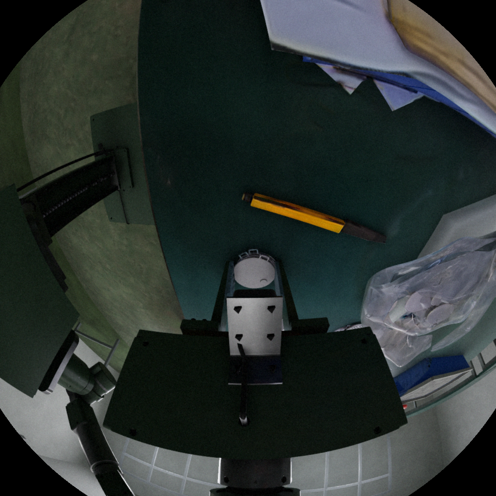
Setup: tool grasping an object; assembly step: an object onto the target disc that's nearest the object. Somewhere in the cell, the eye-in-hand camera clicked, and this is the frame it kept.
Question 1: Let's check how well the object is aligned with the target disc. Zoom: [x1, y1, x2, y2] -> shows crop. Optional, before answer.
[210, 220, 310, 320]
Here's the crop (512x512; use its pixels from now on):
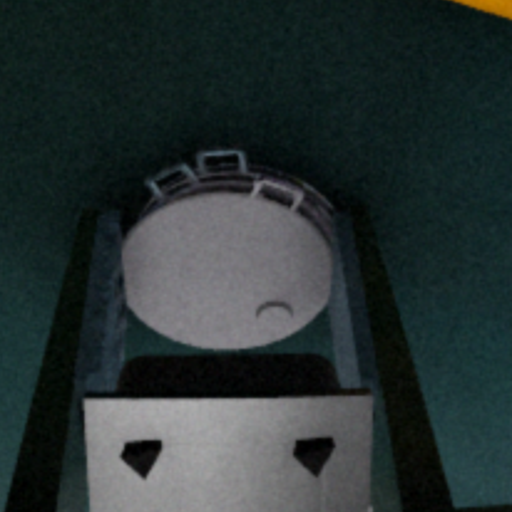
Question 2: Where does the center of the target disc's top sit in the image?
(231, 254)
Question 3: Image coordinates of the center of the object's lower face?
(230, 264)
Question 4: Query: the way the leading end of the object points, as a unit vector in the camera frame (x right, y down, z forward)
[0.04, -0.59, 0.80]
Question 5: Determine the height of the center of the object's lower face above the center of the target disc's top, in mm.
2.8
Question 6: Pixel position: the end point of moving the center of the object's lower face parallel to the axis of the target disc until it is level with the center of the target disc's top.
(231, 254)
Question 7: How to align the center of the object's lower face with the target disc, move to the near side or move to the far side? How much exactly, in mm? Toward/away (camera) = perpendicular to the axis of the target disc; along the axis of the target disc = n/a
0.0 mm
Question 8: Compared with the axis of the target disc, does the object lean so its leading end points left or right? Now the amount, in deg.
5° left
